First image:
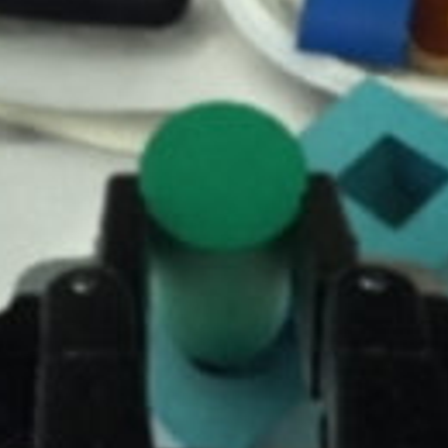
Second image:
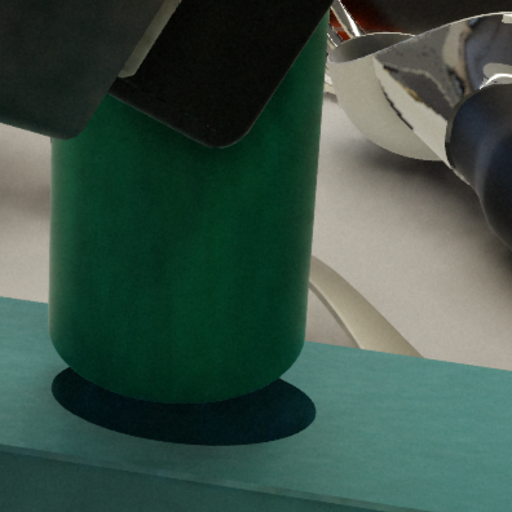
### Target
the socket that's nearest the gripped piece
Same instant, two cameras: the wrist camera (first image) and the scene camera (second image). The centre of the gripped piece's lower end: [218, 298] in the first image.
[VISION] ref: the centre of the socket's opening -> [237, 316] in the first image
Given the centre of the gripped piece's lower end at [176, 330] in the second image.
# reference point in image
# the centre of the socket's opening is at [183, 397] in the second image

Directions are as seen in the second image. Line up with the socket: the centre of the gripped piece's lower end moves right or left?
right
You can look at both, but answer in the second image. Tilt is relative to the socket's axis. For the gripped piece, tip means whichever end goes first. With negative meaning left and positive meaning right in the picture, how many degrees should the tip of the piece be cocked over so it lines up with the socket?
-2°
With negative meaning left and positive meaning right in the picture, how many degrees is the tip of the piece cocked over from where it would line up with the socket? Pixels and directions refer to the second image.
2°
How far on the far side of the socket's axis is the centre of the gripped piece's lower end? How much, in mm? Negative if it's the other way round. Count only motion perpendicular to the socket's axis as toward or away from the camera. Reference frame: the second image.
2.5
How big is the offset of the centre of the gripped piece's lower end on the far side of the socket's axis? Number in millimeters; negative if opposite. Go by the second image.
2.5
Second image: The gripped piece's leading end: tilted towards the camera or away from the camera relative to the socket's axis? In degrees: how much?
away, 16 degrees
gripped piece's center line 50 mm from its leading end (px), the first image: [222, 194]
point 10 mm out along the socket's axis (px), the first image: [229, 290]
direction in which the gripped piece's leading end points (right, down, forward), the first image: [0.07, 0.56, 0.83]
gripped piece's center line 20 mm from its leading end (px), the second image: [183, 175]
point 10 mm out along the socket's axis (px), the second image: [192, 311]
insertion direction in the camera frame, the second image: [-0.07, 0.96, 0.28]
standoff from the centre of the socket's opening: 6.8 mm
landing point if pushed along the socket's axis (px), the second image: [170, 389]
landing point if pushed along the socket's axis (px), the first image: [224, 316]
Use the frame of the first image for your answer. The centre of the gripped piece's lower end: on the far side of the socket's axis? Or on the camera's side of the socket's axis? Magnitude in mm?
far side, 1.2 mm
